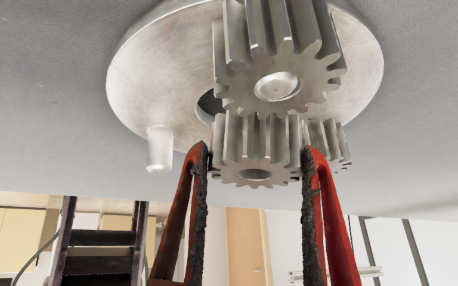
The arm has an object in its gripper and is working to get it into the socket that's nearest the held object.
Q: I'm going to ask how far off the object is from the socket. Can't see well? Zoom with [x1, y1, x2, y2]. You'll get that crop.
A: [130, 0, 380, 250]
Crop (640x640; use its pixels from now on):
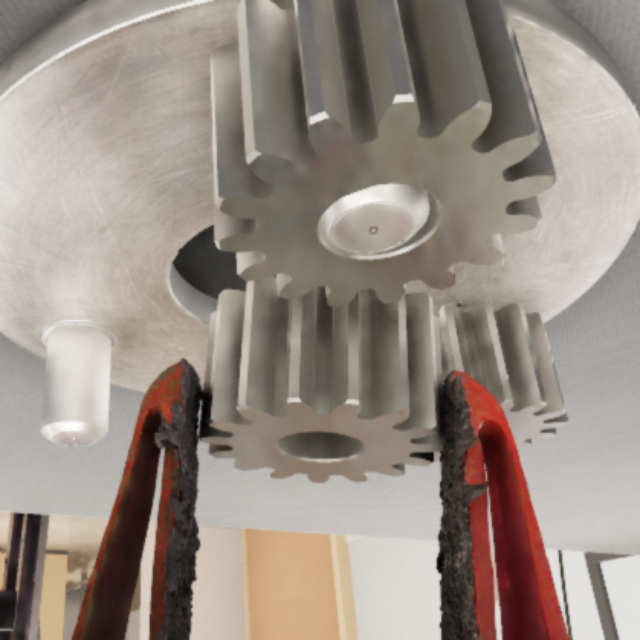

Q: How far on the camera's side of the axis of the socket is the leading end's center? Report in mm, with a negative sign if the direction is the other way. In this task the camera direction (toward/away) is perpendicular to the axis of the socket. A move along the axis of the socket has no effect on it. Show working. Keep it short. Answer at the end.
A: Leading end at (322, 322), socket at (290, 280)
Gap along the axis ≈ 15.6 mm
Pushed straight in, it lands at (315, 253)
Its miss has a component of 24.2 px towards the camera
Scale that way ≈ 2.64 px/mm
Offset = 24.2 / 2.64 = 9.2 mm
Final answer: 9.2

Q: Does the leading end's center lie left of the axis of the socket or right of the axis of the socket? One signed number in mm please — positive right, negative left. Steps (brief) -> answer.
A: Leading end at (322, 322), socket at (290, 280)
Gap along the axis ≈ 15.6 mm
Pushed straight in, it lands at (315, 253)
Its miss has a component of 28.0 px right
Scale that way ≈ 4.89 px/mm
Offset = 28.0 / 4.89 = 5.7 mm
Final answer: 5.7

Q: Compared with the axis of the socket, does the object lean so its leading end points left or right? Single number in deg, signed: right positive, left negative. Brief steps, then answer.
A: Leading end at (322, 322)
20 mm back along its center line: (320, 420)
If it were straight, that would be at (333, 421)
The difference has a component of 12.3 px left
At about 5.65 px/mm, that's 12.3 / 5.65 = 2.2 mm
Its back end leans asin(2.2 / 20) = 6° that way, so its leading end points right
Final answer: 6

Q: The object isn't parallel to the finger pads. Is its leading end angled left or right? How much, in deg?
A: 0°

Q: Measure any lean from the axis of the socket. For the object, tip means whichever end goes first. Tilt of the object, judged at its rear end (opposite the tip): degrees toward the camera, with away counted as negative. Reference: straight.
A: 2°

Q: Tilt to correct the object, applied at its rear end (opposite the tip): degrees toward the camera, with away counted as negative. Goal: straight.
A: -2°
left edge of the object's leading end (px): (212, 322)
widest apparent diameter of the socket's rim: 242 px
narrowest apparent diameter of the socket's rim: 128 px
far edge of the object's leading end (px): (325, 370)
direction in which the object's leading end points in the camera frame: [0.06, -0.90, 0.43]
